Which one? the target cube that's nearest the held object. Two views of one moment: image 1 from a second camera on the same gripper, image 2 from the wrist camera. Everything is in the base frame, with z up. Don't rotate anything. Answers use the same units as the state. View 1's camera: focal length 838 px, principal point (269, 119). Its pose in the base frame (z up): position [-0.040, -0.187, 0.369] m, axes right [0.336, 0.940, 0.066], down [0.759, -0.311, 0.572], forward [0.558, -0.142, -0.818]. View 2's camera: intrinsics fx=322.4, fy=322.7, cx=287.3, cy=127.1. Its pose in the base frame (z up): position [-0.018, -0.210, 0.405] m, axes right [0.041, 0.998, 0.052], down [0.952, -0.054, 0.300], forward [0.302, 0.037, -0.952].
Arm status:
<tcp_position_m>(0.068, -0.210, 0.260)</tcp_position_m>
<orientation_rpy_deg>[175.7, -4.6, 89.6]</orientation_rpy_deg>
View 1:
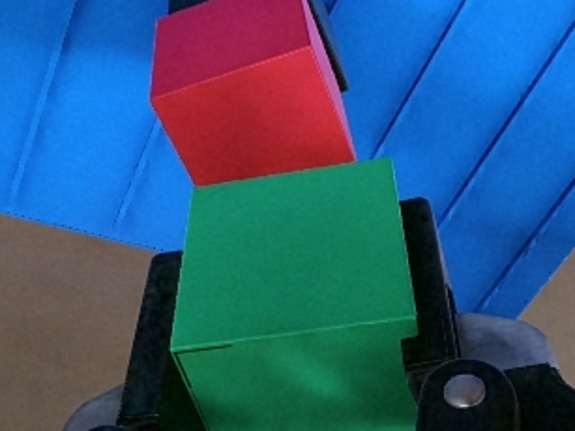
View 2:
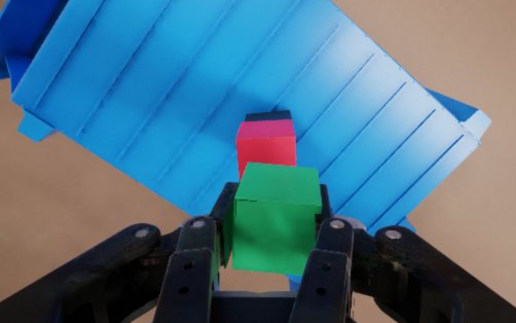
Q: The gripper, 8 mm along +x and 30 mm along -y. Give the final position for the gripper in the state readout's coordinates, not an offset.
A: (0.076, -0.240, 0.260)
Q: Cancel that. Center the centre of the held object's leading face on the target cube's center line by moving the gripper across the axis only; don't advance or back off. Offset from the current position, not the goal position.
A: (-0.004, -0.007, 0.000)
